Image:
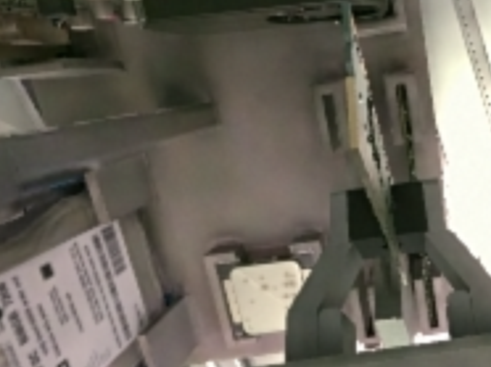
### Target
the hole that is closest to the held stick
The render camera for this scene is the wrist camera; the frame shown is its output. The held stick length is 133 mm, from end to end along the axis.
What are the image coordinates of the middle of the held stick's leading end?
(402, 250)
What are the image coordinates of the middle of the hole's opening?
(385, 261)
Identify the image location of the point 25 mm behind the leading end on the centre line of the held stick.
(398, 236)
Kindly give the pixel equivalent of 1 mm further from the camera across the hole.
1.9
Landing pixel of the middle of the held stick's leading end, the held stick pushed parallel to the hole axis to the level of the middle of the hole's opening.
(403, 256)
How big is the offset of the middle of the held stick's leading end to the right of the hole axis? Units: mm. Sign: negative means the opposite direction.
9
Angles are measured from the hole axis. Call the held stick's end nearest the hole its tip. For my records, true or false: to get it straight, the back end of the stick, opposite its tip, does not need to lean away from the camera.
False
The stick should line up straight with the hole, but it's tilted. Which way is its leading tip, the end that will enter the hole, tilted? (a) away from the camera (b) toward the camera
a
